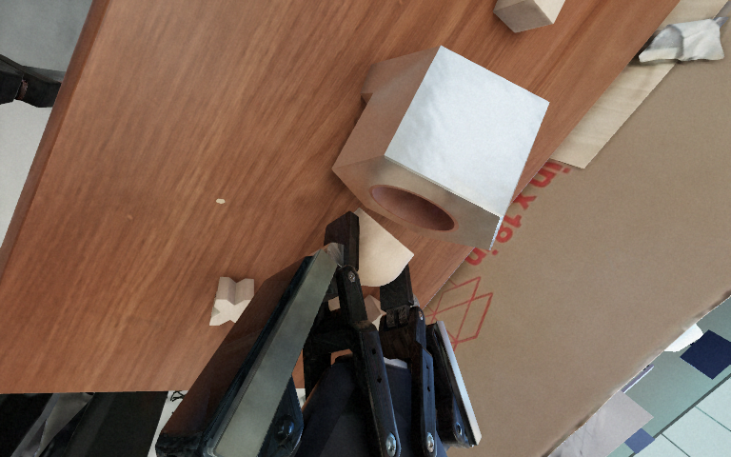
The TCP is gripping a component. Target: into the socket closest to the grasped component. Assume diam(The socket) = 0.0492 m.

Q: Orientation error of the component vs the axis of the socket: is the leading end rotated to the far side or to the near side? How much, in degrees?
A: near side, 10.1 degrees

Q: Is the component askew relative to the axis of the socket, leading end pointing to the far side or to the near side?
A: near side

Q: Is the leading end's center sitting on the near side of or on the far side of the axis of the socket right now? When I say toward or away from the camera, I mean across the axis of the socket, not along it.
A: far side

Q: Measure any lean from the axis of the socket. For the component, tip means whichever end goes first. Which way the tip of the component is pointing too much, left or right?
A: It points too much to the right.

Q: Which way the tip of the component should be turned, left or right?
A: It should be turned to the left.

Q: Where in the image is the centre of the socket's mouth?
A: (411, 210)

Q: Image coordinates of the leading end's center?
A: (386, 230)

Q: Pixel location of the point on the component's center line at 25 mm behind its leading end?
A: (361, 259)

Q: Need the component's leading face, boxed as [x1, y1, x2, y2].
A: [359, 207, 414, 254]

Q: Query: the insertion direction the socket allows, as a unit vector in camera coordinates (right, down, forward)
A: [0.44, -0.88, 0.15]

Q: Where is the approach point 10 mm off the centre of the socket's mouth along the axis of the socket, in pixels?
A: (403, 226)

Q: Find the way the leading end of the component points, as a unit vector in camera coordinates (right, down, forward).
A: [0.65, -0.76, -0.05]

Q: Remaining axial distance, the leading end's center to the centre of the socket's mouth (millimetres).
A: 13.1 mm

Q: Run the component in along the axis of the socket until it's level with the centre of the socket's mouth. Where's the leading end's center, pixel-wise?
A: (395, 212)
